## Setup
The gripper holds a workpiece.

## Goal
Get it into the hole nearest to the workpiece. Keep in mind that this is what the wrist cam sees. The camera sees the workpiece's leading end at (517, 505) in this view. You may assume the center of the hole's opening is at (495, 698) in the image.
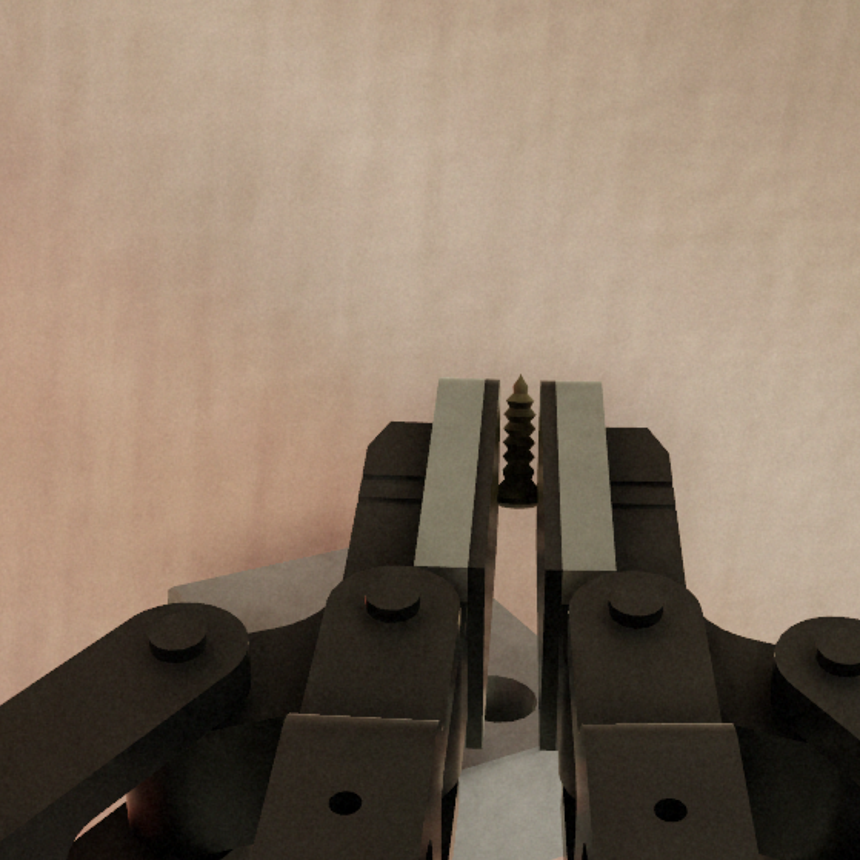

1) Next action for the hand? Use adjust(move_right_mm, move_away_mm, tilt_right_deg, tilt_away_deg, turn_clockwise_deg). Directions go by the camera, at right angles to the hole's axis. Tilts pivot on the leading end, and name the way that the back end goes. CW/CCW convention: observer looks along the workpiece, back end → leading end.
adjust(-0.2, -2.0, 4, -15, 0)
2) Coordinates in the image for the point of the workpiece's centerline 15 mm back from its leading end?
(520, 373)
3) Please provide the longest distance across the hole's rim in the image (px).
85 px
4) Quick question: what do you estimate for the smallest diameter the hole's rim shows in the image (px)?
46 px
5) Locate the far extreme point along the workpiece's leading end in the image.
(518, 500)
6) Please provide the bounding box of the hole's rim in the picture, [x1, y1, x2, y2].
[452, 675, 537, 722]
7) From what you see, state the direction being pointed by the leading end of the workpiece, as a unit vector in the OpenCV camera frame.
[-0.03, 0.99, 0.10]
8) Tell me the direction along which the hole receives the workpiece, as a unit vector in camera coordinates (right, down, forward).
[-0.10, 0.93, 0.36]
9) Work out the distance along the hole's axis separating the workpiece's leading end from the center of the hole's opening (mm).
24.1 mm
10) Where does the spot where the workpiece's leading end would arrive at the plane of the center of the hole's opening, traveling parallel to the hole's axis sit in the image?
(498, 689)
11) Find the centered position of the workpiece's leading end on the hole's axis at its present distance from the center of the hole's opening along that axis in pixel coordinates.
(514, 513)
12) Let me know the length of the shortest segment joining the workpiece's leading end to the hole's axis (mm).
2.0 mm
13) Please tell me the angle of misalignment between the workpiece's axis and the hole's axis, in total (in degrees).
15.8°
